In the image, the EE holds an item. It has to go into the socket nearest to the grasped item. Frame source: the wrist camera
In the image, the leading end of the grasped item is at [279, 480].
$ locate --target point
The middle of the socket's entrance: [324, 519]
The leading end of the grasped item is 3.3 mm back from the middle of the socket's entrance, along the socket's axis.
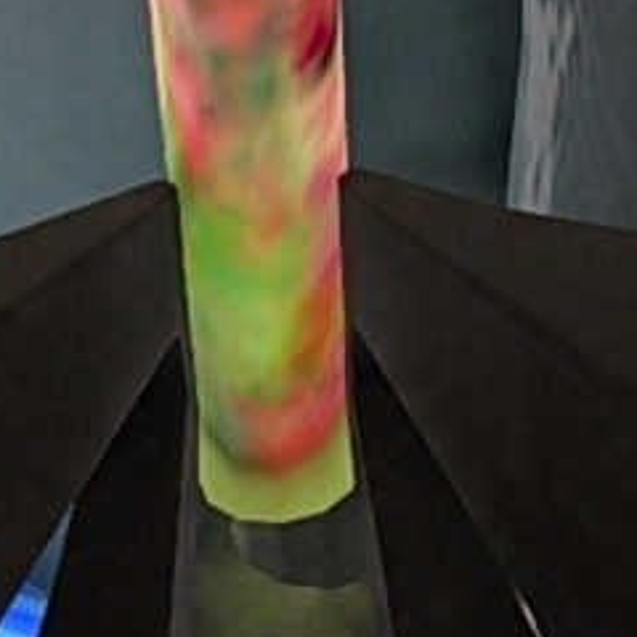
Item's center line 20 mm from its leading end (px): [265, 273]
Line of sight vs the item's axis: 54 deg
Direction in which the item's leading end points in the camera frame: [0.04, 0.94, 0.35]
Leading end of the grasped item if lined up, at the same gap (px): [322, 489]
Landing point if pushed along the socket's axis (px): [282, 510]
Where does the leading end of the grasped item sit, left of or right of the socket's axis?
Left
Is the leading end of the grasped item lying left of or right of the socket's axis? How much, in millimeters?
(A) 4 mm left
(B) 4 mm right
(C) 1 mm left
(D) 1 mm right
A
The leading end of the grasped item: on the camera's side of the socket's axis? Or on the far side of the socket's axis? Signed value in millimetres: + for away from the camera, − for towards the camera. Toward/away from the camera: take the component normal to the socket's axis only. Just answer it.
2
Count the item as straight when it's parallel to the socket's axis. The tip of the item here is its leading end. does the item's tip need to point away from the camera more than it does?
yes
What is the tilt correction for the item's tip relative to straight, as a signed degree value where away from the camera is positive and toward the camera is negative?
+3°
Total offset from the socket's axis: 4 mm
